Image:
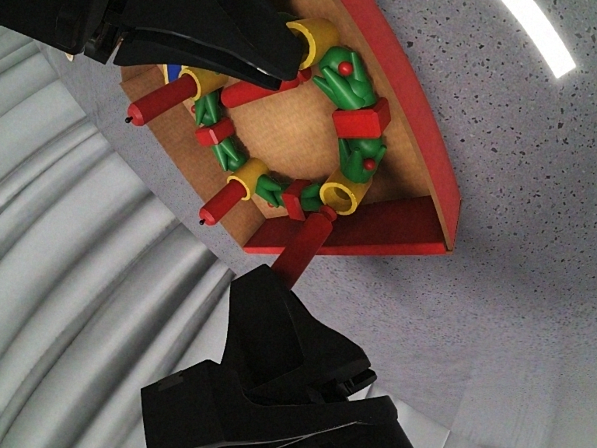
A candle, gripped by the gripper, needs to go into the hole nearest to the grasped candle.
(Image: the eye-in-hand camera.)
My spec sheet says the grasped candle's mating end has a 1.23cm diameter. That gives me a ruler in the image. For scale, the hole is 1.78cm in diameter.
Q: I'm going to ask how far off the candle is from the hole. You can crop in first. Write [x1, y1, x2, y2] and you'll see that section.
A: [290, 170, 410, 290]
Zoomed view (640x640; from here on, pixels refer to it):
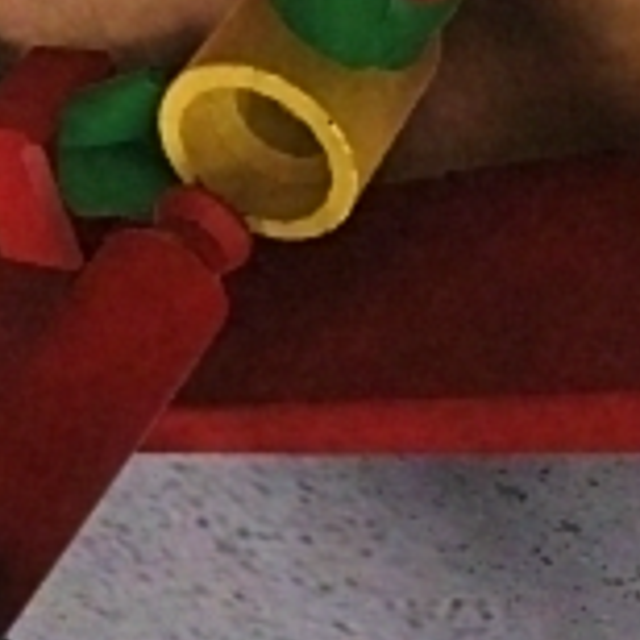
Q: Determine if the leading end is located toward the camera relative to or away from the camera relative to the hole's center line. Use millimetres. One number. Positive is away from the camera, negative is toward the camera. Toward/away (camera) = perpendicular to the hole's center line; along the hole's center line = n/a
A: 11.7
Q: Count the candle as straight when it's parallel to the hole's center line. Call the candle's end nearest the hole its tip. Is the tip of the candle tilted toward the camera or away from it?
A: toward
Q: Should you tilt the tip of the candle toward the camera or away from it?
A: away
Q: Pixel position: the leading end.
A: [210, 218]
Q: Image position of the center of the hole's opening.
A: [254, 156]
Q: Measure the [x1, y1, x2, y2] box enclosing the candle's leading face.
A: [165, 179, 256, 255]
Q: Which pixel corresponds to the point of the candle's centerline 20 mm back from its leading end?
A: [119, 345]
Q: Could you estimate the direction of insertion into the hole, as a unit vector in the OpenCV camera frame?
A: [0.52, -0.66, 0.54]
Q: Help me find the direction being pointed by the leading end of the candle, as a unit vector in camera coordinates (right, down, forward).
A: [0.55, -0.71, 0.43]
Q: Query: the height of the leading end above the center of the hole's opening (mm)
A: 1.2 mm
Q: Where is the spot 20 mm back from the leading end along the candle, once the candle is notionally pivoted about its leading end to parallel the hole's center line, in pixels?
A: [125, 335]
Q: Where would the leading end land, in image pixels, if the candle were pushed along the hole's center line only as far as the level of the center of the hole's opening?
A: [215, 211]
